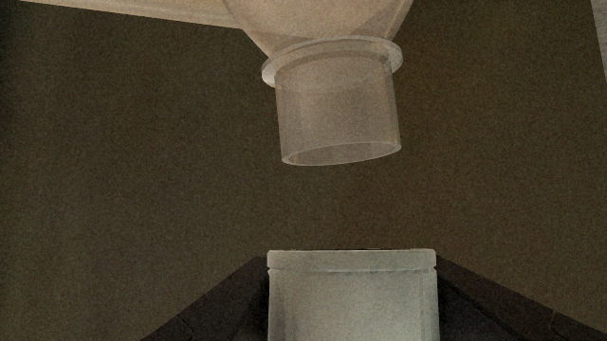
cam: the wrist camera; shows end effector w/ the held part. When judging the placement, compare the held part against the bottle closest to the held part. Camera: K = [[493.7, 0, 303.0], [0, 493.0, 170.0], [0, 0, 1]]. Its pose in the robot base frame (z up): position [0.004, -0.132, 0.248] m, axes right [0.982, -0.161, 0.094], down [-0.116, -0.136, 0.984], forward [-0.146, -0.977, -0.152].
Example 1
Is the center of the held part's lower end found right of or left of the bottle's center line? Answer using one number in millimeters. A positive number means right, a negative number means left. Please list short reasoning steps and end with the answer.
Leading end at (350, 249), bottle at (341, 155)
Gap along the axis ≈ 19.4 mm
Pushed straight on, it lands at (339, 152)
Its miss has a component of 1.4 px left
Scale that way ≈ 4.89 px/mm
Offset = 1.4 / 4.89 = 0.3 mm
=> -0.3
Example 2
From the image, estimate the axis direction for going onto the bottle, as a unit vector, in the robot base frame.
[0.00, 0.00, -1.00]
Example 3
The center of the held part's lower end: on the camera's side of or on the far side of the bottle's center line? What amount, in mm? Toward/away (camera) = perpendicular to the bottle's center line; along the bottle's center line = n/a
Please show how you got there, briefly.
Leading end at (350, 249), bottle at (341, 155)
Gap along the axis ≈ 19.4 mm
Pushed straight on, it lands at (339, 152)
Its miss has a component of 2.5 px towards the camera
Scale that way ≈ 0.87 px/mm
Offset = 2.5 / 0.87 = 2.9 mm
=> Camera's side, 2.9 mm
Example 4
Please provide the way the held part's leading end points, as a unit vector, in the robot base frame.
[0.08, -0.01, -1.00]
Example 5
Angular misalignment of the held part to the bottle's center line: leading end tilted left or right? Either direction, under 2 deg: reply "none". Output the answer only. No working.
Right
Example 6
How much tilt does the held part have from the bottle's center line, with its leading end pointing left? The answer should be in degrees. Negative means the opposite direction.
-5
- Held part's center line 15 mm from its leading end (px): (351, 328)
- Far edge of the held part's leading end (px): (350, 248)
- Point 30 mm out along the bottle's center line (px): (357, 302)
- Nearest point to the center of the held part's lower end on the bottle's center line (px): (351, 249)
